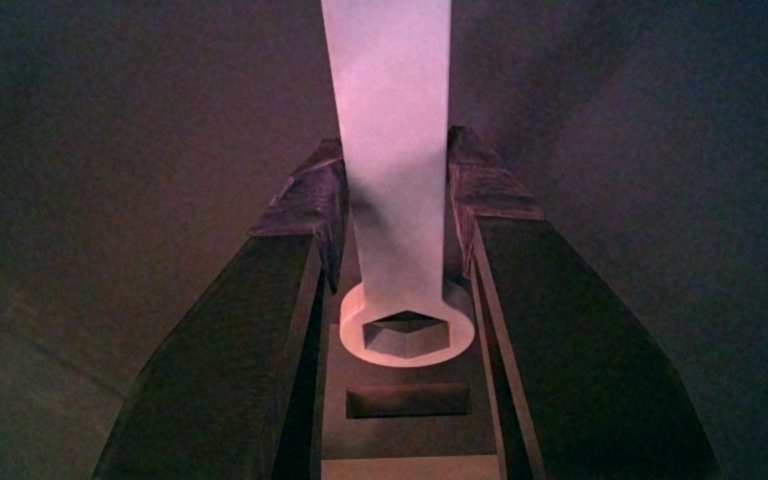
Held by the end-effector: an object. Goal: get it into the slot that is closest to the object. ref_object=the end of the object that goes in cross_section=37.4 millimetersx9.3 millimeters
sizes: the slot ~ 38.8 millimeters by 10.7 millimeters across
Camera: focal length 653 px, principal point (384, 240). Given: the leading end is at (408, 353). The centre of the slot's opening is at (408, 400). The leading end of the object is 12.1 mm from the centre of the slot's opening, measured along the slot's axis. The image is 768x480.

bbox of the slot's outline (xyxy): [345, 382, 473, 419]
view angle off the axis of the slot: 24°
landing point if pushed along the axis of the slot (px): (409, 371)
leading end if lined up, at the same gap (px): (407, 383)
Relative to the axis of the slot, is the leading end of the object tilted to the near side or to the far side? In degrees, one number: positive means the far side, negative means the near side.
0
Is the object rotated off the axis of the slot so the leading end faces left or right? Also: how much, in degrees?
0°
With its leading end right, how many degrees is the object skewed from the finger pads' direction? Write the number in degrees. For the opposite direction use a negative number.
0
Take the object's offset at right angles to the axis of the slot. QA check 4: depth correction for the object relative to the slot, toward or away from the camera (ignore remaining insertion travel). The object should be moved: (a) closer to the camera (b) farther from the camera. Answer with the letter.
a
